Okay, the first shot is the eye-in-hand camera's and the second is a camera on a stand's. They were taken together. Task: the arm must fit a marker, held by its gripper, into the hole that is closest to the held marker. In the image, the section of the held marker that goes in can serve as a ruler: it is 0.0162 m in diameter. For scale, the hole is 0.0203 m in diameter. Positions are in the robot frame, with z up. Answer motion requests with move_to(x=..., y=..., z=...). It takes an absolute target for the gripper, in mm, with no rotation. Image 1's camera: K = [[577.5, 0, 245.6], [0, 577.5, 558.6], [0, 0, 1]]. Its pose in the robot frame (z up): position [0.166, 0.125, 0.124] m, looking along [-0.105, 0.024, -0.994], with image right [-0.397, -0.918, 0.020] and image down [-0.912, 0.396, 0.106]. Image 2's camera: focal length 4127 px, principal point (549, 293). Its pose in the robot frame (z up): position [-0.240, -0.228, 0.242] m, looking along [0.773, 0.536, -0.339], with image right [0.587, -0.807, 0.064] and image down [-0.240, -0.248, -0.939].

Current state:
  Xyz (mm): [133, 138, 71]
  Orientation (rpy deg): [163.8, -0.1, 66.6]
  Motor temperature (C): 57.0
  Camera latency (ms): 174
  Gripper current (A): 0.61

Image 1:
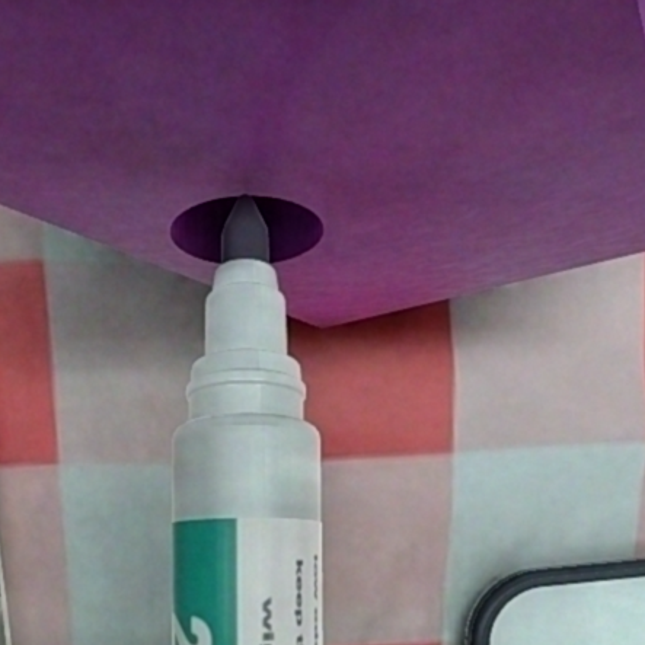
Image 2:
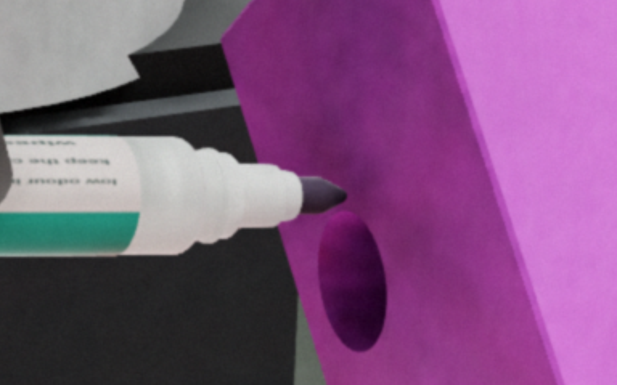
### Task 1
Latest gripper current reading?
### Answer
0.61 A
